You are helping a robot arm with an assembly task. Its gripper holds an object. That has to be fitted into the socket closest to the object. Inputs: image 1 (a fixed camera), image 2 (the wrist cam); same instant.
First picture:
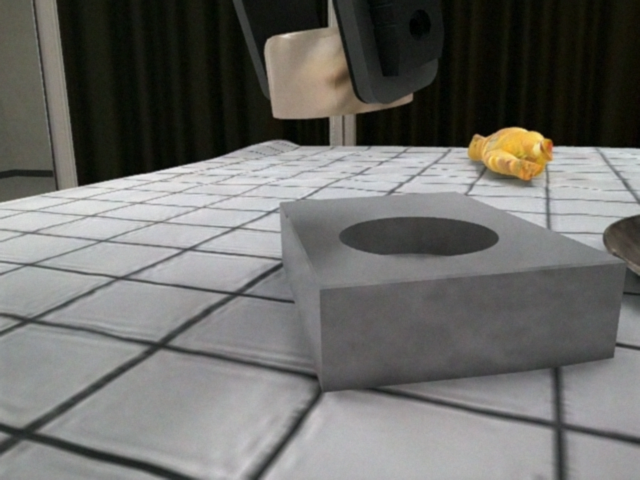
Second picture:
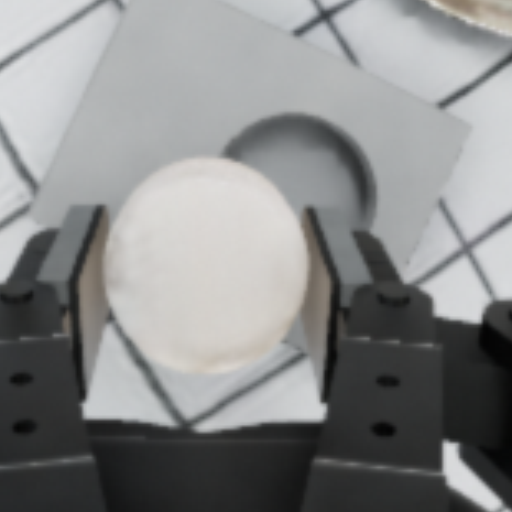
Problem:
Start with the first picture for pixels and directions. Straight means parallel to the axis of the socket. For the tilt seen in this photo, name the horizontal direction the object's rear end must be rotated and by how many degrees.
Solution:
Right, 5°

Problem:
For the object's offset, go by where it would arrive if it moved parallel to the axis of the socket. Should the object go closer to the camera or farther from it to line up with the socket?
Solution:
Closer

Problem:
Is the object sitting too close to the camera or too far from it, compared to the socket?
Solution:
Too far

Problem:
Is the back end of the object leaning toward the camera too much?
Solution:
Yes

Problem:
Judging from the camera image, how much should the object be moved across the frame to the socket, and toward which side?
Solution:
20.5 mm toward the right

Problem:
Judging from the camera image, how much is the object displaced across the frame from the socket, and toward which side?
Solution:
20.5 mm toward the left
